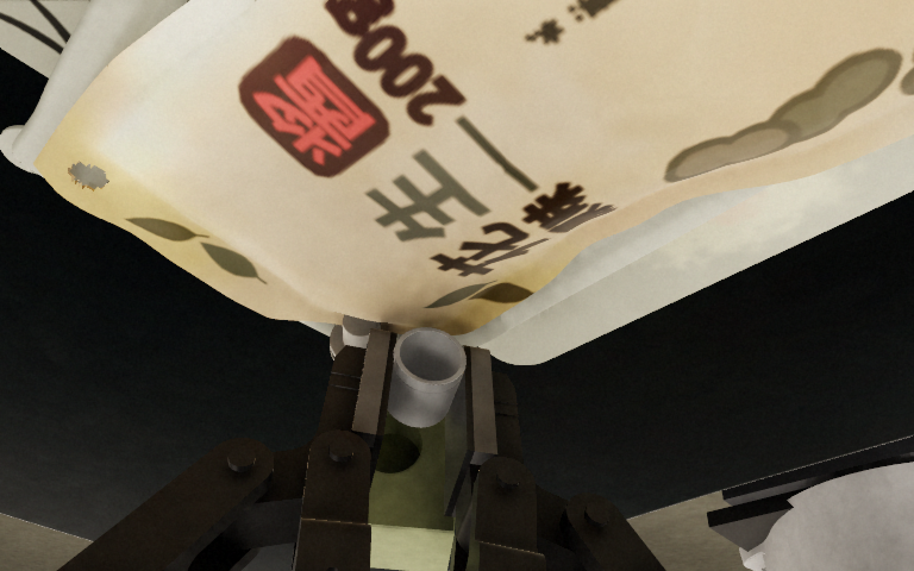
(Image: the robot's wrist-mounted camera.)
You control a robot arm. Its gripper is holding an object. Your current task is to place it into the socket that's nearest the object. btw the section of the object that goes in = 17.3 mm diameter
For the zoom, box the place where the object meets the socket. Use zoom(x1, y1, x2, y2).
zoom(290, 310, 510, 530)
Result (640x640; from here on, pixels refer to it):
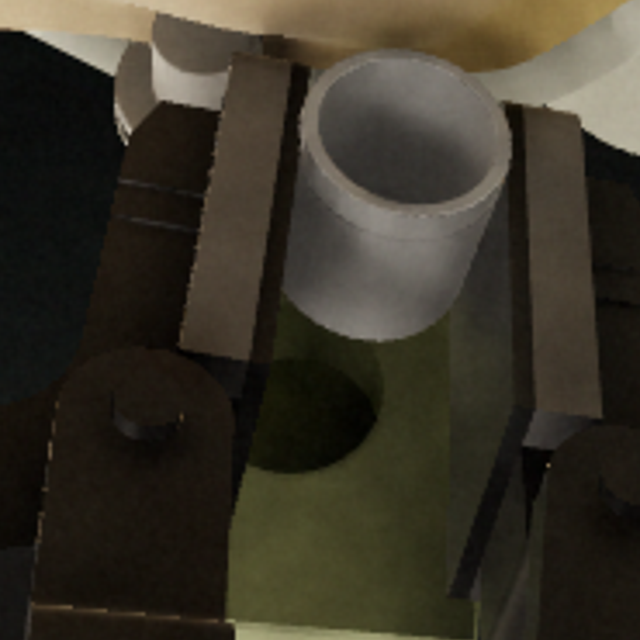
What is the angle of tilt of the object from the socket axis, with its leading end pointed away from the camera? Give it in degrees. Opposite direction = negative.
-5.5
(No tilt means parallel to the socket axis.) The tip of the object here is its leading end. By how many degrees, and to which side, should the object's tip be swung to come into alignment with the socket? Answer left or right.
8.6 degrees, right
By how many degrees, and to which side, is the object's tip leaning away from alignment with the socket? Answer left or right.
8.6 degrees, left
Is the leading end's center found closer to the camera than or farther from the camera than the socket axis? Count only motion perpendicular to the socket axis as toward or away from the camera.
Closer
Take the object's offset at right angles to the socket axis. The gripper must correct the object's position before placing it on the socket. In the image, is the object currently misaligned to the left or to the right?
To the right
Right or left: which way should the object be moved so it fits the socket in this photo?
left
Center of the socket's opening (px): [291, 387]
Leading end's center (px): [365, 263]
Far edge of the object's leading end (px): [366, 185]
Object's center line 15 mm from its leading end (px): [398, 159]
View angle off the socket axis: 26.6°
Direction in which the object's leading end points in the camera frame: [-0.22, 0.68, 0.70]
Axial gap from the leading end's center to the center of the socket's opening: 30.2 mm
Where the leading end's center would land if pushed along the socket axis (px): [355, 418]
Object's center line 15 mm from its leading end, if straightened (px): [371, 171]
